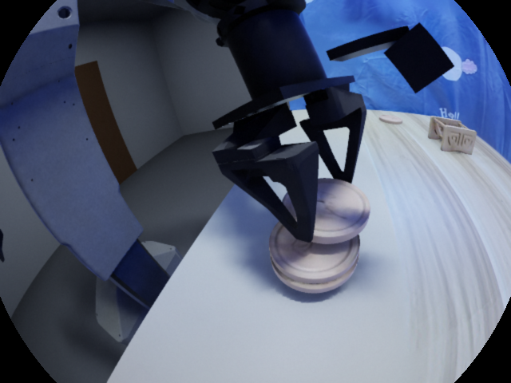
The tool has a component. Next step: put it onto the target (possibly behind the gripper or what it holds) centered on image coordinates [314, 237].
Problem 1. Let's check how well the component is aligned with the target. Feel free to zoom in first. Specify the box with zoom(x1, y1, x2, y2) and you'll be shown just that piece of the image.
zoom(220, 140, 400, 320)
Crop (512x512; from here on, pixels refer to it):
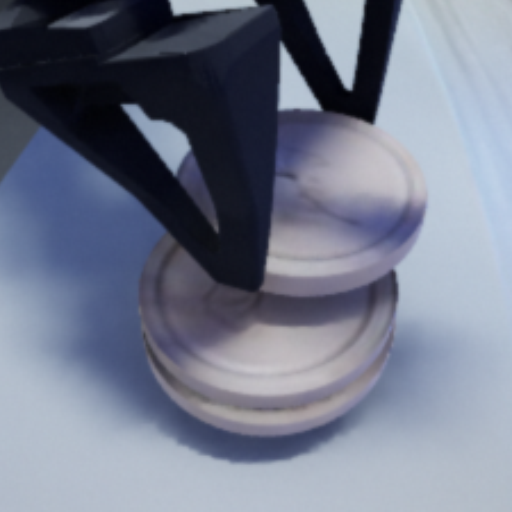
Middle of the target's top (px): (269, 277)
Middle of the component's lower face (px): (300, 198)
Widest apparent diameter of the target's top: 262 px
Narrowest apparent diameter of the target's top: 202 px
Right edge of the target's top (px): (399, 280)
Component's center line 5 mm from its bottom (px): (300, 186)
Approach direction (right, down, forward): [0.19, 0.80, 0.56]
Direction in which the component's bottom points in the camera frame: [0.19, 0.81, 0.56]
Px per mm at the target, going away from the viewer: 2.6
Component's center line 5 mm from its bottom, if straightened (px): (300, 186)
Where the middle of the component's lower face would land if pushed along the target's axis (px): (298, 223)

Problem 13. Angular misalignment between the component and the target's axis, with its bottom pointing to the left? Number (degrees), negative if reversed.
0

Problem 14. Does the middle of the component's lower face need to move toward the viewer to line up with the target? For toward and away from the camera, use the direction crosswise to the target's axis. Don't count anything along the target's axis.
Yes

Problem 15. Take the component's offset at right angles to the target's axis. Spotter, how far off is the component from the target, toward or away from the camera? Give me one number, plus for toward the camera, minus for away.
-23.5 mm

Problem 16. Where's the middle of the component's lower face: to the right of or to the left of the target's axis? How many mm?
8.4 mm right
